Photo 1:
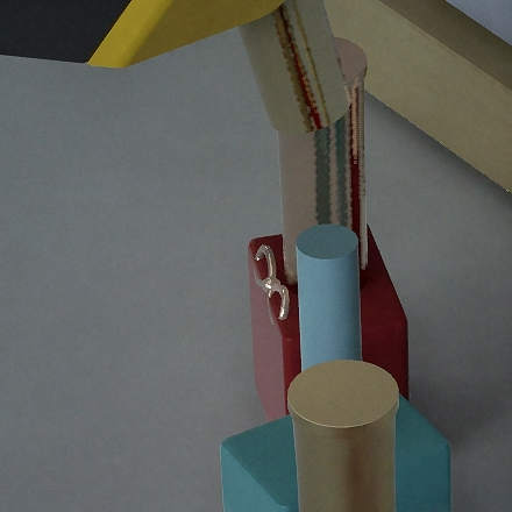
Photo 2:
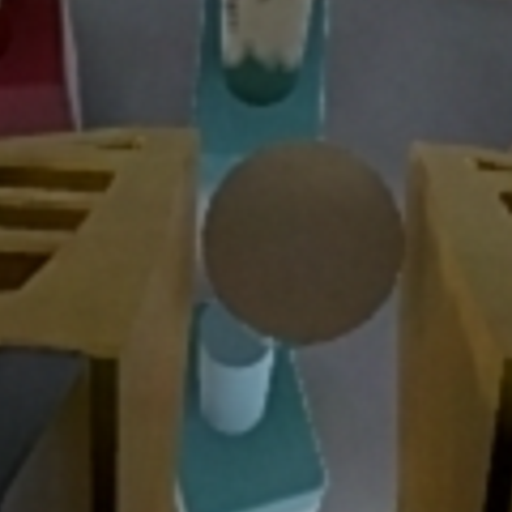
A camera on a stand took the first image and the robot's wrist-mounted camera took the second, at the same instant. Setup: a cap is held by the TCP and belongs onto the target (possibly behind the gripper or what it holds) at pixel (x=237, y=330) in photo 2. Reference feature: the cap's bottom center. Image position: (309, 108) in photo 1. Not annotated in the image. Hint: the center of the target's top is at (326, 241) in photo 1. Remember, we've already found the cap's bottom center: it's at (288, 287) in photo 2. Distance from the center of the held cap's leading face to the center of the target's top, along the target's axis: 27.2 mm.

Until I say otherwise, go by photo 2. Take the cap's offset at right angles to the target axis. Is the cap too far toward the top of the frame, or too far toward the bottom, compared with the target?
Too far toward the bottom
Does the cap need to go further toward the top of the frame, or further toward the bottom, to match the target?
Further toward the top
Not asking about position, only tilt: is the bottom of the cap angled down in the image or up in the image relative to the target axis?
up
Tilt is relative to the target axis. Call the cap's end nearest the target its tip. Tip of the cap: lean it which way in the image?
Left
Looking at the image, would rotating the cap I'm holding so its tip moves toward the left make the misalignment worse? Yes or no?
No
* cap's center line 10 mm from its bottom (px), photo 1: (291, 51)
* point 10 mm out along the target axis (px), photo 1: (324, 186)
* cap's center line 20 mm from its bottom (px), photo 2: (293, 270)
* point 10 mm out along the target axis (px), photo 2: (239, 306)
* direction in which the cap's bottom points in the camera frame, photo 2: [-0.01, 0.27, 0.96]
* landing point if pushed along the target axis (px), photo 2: (276, 354)
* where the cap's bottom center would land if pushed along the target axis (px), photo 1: (315, 262)
